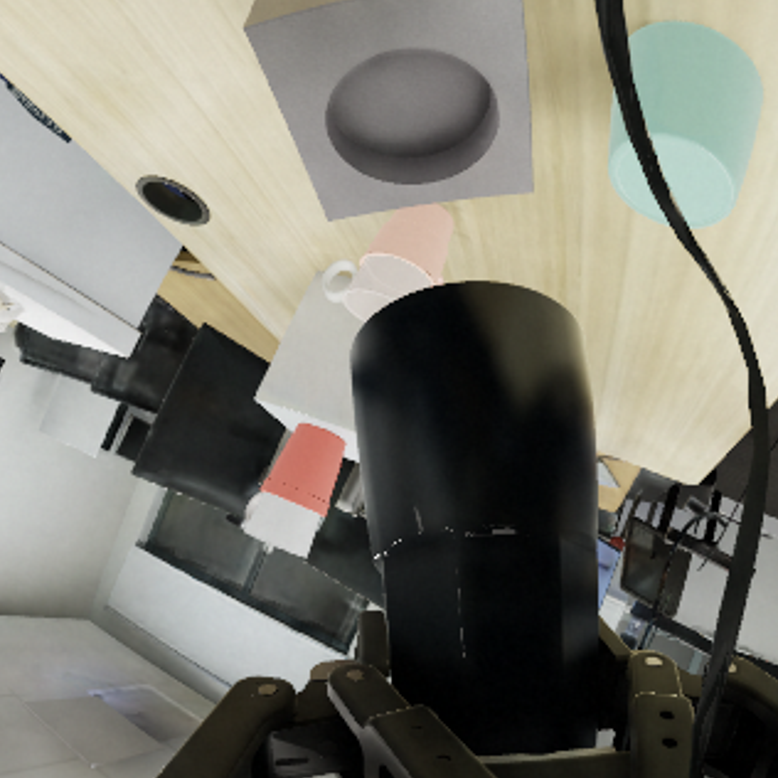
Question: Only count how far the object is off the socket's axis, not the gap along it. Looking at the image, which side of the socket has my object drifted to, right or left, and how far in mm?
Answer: Right, 8 mm
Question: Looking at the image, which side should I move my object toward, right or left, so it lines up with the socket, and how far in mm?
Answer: Left, 8 mm
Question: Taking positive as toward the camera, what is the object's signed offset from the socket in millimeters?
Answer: -11 mm
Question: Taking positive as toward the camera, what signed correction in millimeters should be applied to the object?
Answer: +11 mm
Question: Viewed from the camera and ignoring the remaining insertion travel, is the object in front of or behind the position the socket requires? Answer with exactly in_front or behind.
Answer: behind
